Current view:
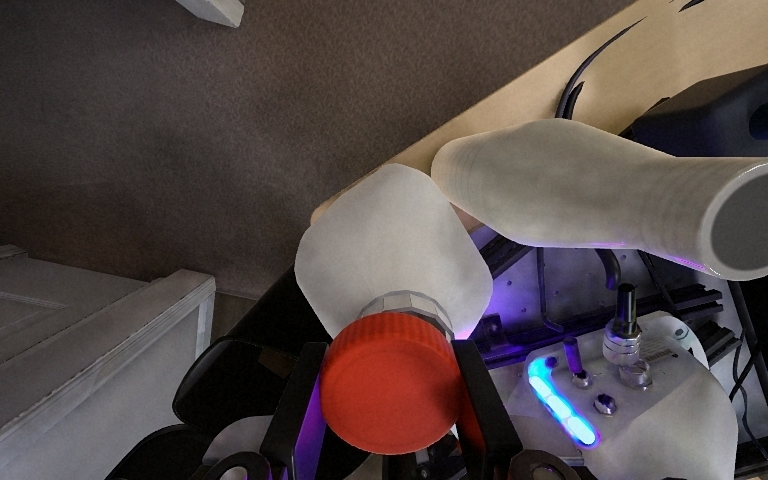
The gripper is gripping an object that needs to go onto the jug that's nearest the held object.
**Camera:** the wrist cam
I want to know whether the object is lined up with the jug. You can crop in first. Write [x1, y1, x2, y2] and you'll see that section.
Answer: [270, 210, 500, 440]
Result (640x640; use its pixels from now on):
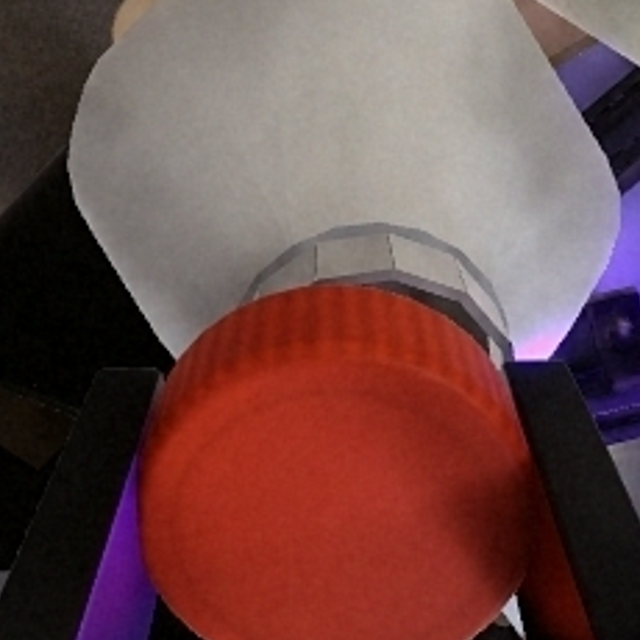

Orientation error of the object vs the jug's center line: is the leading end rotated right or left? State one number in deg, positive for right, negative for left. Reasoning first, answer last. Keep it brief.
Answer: Leading end at [334, 438]
10 mm back along its center line: [335, 507]
If it were straight, that would be at [337, 507]
The difference has a component of 2.6 px left
At about 10.08 px/mm, that's 2.6 / 10.08 = 0.3 mm
Its tail end leans asin(0.3 / 10) = 2° that way, so its leading end points right
So: 2

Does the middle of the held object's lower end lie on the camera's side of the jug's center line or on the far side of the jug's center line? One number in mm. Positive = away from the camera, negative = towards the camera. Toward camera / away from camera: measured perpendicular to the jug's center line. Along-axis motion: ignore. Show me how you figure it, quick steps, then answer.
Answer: Leading end at [334, 438], jug at [376, 401]
Gap along the axis ≈ 5.8 mm
Pushed straight on, it lands at [332, 405]
Its miss has a component of 0.4 px away from the camera
Scale that way ≈ 7.32 px/mm
Offset = 0.4 / 7.32 = 0.1 mm
So: 0.1

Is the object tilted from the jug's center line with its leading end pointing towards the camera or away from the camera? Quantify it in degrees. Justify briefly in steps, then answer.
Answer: If it were straight, the object would be seen about 39° from end-on
It's seen about 39° from end-on
Its tail end leans 39 - 39 = 0°
So: 0°

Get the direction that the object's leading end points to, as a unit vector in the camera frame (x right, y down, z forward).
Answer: [0.01, -0.27, 0.96]
